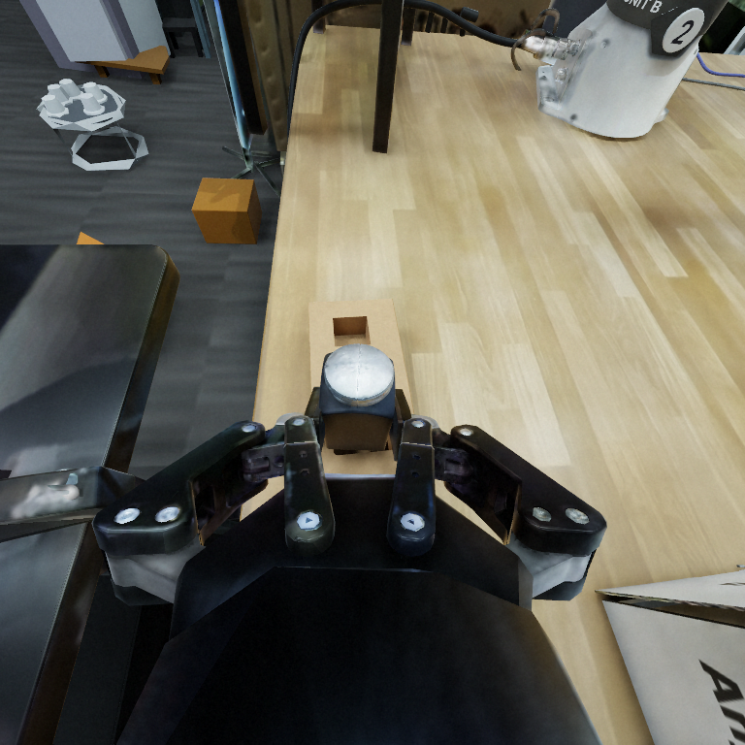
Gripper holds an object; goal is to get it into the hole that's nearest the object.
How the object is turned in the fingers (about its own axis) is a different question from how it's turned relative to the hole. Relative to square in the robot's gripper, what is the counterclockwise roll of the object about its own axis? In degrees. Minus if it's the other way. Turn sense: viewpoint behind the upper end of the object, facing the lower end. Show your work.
Across its lower end, its midline runs from (328, 421) to (385, 423)
Square in the fingers, that would run from (327, 422) to (385, 423)
So it's rolled about 1° clockwise
Answer: -1
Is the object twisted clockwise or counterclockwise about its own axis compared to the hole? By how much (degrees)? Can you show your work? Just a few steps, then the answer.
Across its lower end, its midline runs from (328, 421) to (385, 423)
Matched to the hole, that would run from (327, 425) to (384, 420)
So it's rolled about 8° clockwise
Answer: clockwise, 8 deg
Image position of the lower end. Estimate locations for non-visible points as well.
(356, 422)
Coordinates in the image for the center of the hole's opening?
(361, 424)
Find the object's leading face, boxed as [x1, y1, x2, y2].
[325, 395, 385, 451]
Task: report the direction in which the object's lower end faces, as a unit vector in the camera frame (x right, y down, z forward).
[-0.07, 0.49, 0.87]
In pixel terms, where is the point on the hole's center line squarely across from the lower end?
(361, 423)
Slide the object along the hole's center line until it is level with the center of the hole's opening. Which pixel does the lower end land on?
(356, 423)
